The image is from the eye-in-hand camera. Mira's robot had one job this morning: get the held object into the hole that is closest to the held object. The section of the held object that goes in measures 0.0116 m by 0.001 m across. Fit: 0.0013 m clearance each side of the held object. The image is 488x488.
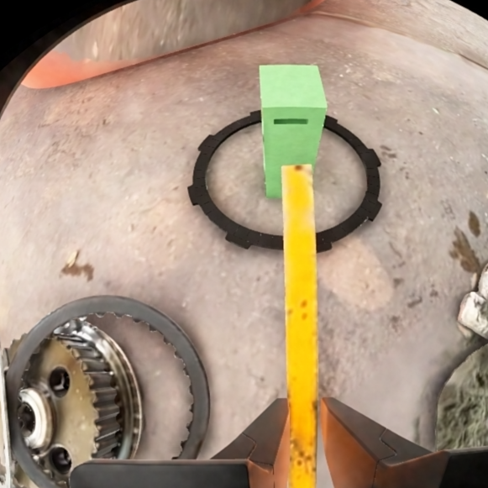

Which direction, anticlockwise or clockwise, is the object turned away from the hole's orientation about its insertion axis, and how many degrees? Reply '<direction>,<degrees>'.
anticlockwise,9
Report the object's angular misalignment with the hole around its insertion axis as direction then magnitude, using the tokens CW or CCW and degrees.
CCW 9
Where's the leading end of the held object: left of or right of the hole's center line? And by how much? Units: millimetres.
Right, 0.2 mm
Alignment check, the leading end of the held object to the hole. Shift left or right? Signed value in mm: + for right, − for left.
-0.2
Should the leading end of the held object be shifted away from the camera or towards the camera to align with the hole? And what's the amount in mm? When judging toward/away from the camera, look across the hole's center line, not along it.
Towards, 2.4 mm
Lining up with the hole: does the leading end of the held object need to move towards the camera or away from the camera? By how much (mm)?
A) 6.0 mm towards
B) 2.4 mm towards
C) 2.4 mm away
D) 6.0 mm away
B
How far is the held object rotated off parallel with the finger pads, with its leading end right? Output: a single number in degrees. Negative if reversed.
0
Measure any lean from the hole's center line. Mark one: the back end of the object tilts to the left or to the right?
left
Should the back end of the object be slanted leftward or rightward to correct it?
It should be slanted rightward.
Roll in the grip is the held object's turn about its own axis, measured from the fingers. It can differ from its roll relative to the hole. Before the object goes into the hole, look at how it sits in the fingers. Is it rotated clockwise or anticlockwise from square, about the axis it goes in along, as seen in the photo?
It's rotated anticlockwise from square.
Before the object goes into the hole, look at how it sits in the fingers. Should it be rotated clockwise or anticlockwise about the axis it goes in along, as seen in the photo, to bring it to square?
It should be rotated clockwise.
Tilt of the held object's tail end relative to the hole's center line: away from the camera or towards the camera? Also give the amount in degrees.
Away, 5°
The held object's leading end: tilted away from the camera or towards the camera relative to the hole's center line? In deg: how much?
Towards, 5°
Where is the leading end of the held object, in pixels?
(296, 165)
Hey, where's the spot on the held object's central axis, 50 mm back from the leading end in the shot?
(301, 283)
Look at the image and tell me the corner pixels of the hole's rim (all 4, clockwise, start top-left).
(273, 119), (308, 118), (307, 124), (273, 124)
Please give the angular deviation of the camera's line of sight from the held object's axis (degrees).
57°
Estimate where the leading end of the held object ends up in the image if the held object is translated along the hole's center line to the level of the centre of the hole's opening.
(291, 125)
